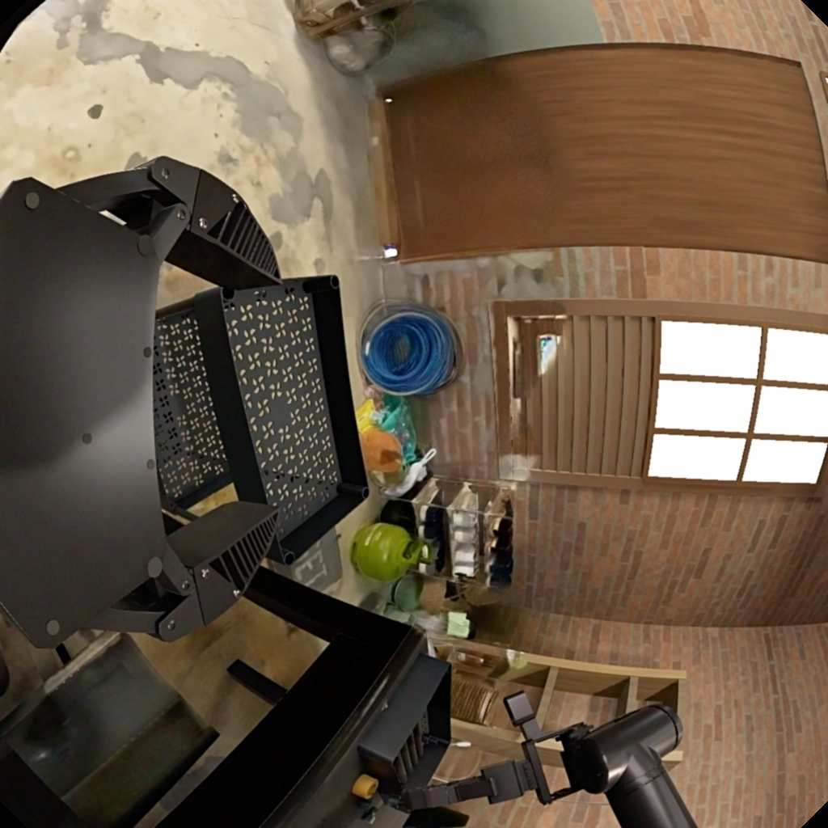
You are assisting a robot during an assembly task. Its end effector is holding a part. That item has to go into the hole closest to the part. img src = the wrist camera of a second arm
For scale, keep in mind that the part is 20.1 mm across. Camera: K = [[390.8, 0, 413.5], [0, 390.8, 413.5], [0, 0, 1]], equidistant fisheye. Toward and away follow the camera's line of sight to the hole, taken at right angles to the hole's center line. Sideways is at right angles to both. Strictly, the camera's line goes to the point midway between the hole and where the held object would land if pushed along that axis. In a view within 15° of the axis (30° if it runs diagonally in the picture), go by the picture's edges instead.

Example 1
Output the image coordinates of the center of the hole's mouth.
(372, 789)
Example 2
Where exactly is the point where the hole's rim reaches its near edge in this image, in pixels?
(370, 788)
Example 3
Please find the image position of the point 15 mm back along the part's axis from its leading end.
(399, 802)
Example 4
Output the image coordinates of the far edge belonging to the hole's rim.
(374, 790)
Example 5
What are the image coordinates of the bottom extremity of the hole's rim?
(368, 795)
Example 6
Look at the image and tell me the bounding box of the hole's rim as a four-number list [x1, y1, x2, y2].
[368, 783, 376, 795]
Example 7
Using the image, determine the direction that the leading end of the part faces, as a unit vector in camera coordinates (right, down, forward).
[-0.98, -0.07, 0.19]
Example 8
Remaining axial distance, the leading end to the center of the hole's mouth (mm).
30.4 mm
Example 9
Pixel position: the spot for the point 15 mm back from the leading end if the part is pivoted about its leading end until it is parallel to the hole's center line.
(398, 804)
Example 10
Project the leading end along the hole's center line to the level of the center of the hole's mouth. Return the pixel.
(369, 791)
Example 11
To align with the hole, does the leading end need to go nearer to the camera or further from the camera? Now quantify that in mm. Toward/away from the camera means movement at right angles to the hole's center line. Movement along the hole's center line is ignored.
Unclear from this view: somewhere between 6.0 mm nearer and 14.0 mm further. I'd look again from closer, or from another side.
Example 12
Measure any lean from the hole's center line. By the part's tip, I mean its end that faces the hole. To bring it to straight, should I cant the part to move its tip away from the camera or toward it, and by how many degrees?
Tip away from the camera, 9°
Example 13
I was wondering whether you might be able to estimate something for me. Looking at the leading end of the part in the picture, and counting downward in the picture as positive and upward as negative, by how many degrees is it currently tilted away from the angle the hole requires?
+13°
